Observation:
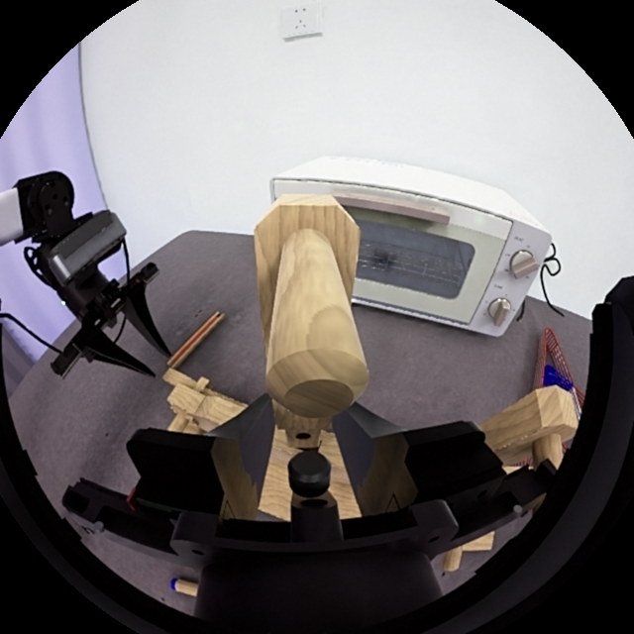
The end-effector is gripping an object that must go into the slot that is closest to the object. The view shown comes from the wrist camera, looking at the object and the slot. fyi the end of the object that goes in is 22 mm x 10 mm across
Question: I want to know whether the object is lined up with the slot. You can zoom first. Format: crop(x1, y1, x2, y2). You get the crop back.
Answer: crop(250, 380, 350, 480)
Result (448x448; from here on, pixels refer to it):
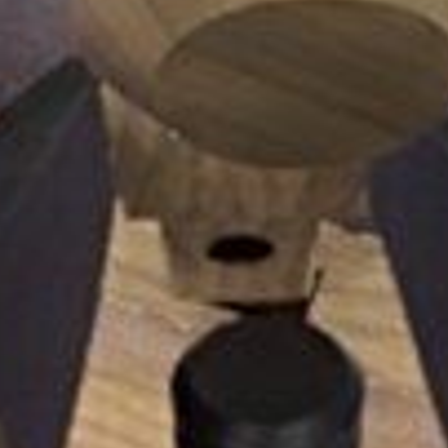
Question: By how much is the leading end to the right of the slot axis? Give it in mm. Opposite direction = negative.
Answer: -1
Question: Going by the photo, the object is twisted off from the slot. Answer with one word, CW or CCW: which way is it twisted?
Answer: CCW
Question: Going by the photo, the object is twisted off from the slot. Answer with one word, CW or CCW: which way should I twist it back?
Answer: CW
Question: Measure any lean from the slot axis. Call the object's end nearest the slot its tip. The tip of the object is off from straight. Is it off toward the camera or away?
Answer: toward
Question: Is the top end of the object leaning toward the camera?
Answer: No
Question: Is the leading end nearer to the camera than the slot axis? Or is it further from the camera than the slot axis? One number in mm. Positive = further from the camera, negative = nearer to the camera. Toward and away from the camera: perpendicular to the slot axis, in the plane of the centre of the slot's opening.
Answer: -3
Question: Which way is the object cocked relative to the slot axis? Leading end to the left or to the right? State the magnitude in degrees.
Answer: left, 5 degrees
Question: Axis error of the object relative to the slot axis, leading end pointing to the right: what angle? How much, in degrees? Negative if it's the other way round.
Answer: -5
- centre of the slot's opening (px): (244, 281)
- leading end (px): (239, 274)
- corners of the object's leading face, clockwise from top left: (168, 247), (307, 244), (311, 300), (168, 303)
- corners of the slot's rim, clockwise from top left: (191, 231), (321, 271), (299, 331), (167, 288)
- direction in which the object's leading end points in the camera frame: [-0.05, 0.80, 0.60]
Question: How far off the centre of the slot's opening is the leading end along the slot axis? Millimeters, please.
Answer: Can't tell exactly from this far: roughly 0 to 20 mm. A closer look would settle it.
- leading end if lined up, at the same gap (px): (239, 258)
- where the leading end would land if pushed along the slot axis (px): (243, 296)
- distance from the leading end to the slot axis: 3 mm
